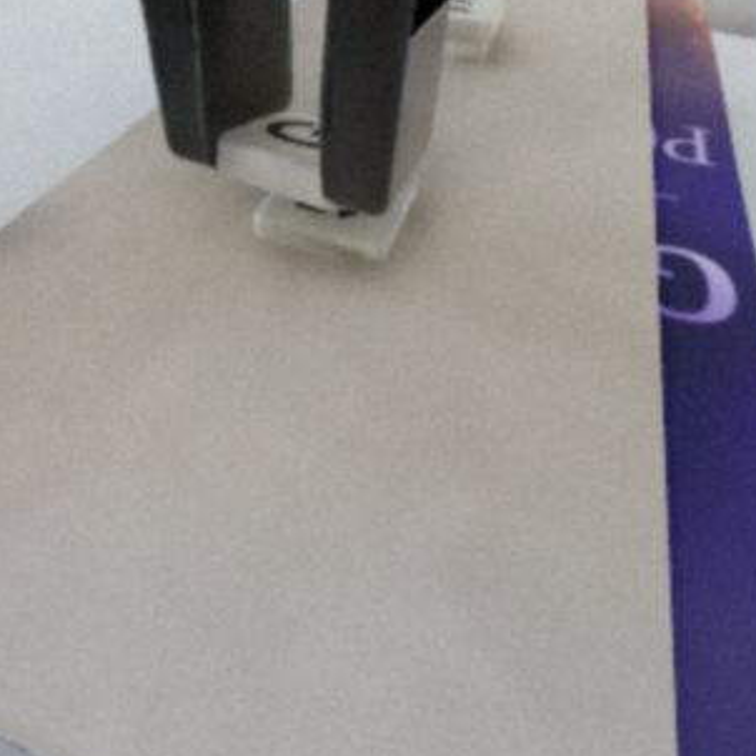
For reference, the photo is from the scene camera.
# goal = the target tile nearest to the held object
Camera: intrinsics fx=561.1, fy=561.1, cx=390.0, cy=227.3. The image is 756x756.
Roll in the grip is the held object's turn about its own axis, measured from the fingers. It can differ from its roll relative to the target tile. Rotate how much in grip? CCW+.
+8°

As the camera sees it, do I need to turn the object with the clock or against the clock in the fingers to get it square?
against

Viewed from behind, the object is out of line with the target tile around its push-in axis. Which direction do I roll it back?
Counterclockwise

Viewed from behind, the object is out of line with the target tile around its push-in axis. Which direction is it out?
Clockwise

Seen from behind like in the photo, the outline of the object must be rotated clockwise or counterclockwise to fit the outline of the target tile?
counterclockwise

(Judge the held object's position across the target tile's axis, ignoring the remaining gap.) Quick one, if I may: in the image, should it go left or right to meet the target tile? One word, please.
right

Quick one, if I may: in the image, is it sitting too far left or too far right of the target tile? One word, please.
left

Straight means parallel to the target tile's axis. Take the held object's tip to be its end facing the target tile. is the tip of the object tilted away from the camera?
no

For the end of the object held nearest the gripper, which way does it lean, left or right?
right

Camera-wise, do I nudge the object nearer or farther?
farther

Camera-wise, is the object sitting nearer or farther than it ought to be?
nearer
